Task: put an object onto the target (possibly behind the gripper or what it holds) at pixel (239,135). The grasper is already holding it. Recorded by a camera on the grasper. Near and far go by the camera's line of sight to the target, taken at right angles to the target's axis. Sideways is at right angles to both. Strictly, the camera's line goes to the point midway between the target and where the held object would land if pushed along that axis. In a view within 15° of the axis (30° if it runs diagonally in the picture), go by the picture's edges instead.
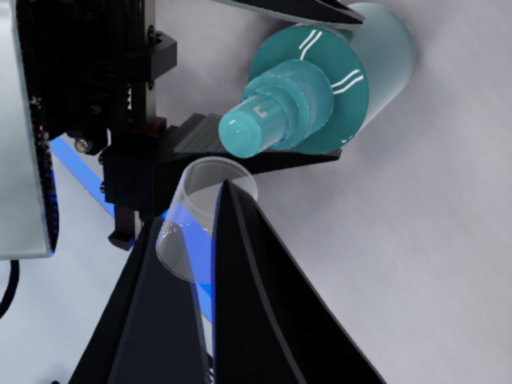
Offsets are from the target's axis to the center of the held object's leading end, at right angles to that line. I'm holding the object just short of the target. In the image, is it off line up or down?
down

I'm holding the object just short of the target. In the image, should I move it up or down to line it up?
up

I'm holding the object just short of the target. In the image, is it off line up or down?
down

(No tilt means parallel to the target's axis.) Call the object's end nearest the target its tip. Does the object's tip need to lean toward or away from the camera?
It needs to lean toward the camera.

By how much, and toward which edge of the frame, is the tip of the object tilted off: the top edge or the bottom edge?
21° toward the top edge
